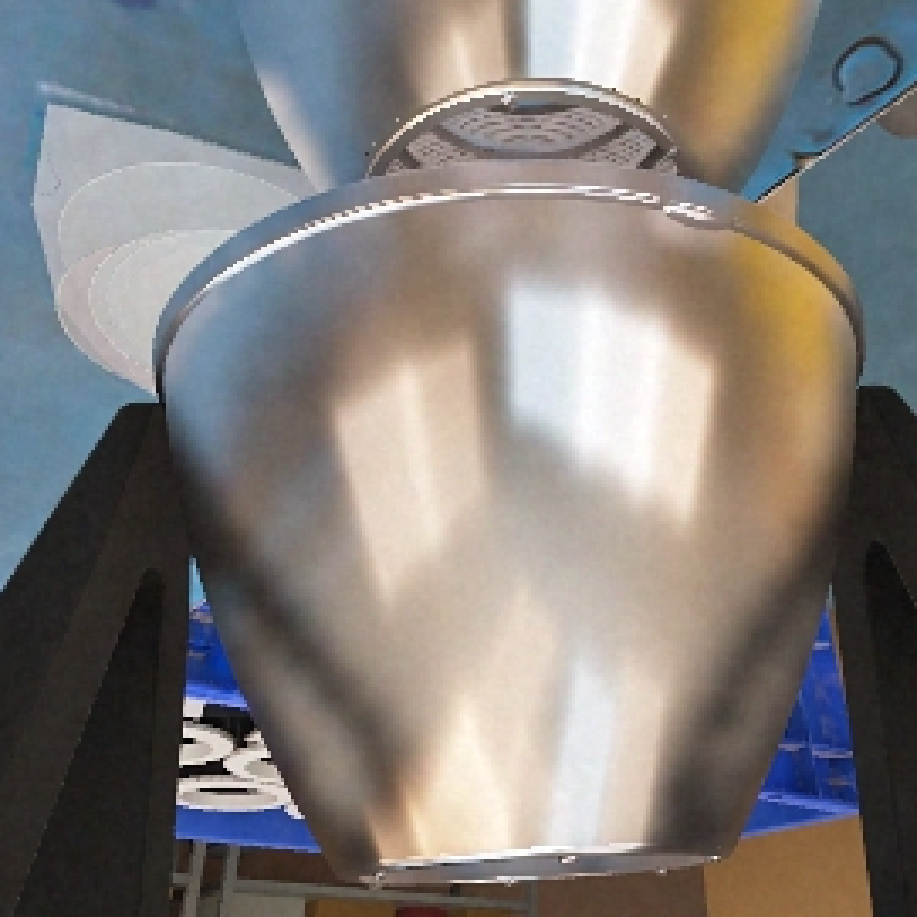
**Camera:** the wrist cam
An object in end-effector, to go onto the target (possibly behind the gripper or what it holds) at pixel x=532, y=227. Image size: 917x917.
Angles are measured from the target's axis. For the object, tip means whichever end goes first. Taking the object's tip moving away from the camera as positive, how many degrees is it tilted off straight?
-5°
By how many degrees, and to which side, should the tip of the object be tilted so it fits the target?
2° to the right
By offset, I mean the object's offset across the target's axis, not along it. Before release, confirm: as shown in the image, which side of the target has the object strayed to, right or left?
Left
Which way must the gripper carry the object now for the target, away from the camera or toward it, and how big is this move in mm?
Toward the camera, 20.1 mm.
